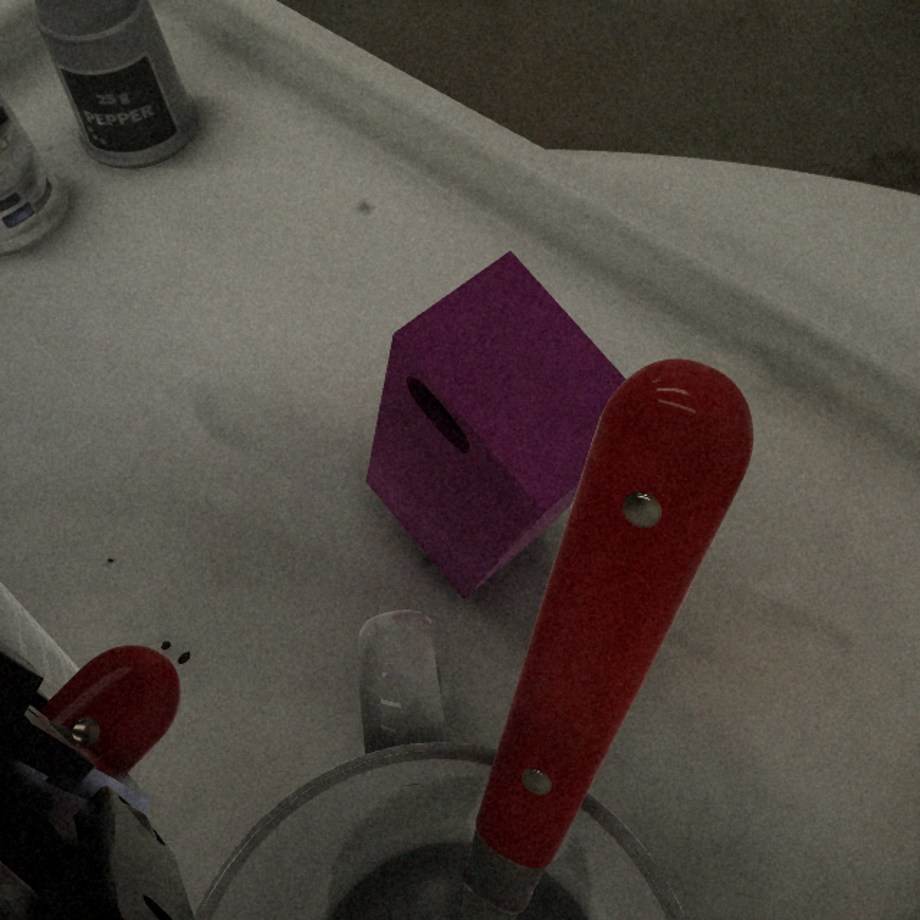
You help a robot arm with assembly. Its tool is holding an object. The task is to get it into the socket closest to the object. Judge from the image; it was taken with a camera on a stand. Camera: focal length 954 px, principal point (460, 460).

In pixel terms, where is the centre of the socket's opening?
(437, 414)
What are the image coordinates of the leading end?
(166, 657)
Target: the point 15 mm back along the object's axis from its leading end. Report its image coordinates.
(100, 724)
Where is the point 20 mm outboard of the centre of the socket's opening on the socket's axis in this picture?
(358, 474)
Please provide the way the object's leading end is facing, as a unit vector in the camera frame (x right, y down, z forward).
[0.64, -0.68, 0.37]
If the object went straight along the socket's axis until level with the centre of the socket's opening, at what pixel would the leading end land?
(456, 435)
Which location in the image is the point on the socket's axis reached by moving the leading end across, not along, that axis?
(148, 632)
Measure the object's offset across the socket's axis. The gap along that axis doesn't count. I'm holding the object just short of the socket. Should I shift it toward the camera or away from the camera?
I should shift it away from the camera.
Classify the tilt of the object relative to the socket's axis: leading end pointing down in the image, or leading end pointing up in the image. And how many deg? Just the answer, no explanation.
up, 8.2°
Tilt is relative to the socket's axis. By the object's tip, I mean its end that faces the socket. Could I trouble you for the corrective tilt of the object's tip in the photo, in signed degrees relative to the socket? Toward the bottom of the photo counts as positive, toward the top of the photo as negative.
+8.2°
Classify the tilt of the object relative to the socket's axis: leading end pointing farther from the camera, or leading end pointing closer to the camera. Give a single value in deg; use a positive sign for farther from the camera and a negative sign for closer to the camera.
4.8
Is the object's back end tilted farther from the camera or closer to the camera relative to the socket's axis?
closer
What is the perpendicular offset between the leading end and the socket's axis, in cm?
0.6 cm
